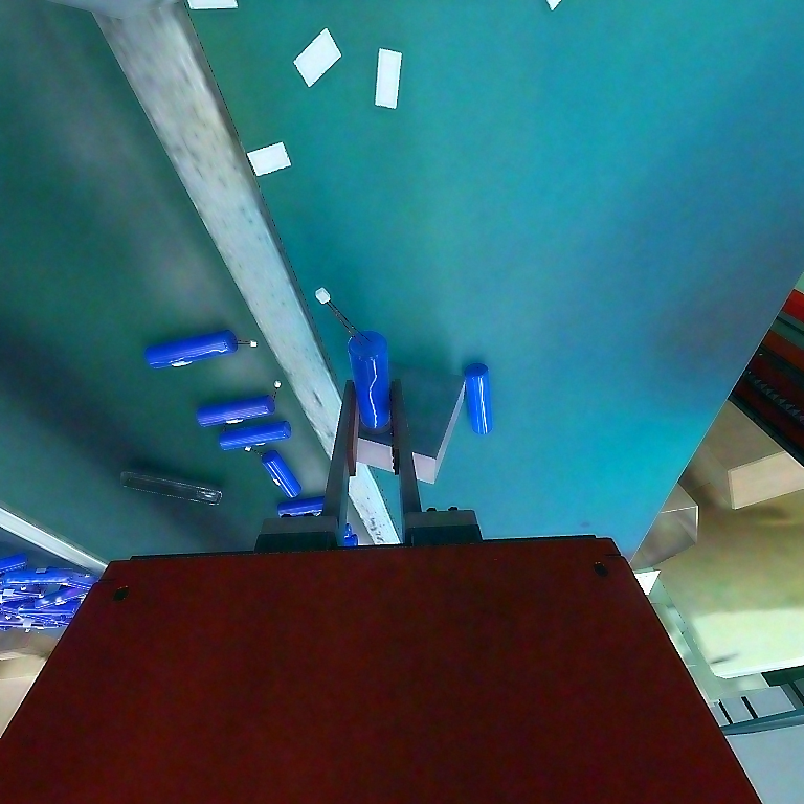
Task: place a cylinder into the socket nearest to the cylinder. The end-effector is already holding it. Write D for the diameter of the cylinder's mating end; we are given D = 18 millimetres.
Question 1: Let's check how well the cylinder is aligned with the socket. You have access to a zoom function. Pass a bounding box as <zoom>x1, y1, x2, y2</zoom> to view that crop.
<zoom>260, 290, 440, 470</zoom>
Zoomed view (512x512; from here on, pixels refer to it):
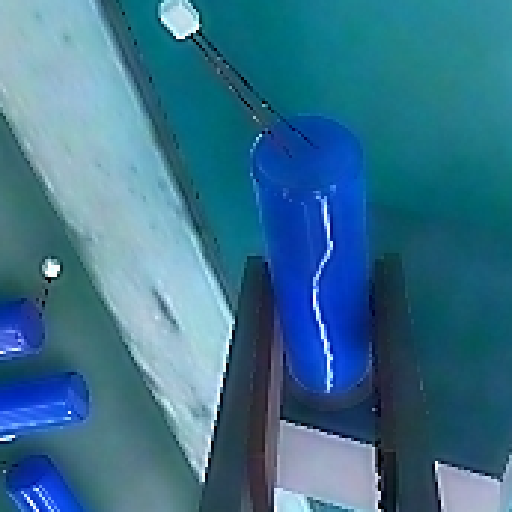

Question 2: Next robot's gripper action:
Tilt the cylinder's back end 16° away from the viewer, pivoting on its leading end. Then slide it straight in.

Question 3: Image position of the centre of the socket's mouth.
(333, 376)

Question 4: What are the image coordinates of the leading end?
(329, 359)

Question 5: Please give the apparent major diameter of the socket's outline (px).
91 px

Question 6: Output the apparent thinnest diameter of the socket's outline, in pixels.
64 px

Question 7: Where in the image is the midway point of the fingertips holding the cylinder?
(325, 295)

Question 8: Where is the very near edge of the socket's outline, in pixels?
(336, 410)

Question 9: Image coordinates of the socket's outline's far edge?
(330, 345)

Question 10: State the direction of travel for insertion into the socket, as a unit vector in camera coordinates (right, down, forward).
[0.02, 0.74, 0.68]

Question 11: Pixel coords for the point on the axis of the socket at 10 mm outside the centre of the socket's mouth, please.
(330, 343)

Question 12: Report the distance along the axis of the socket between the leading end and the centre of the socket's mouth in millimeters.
5 mm

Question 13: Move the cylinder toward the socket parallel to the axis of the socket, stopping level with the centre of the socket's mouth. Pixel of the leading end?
(331, 375)

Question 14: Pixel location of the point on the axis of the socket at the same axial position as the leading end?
(331, 360)
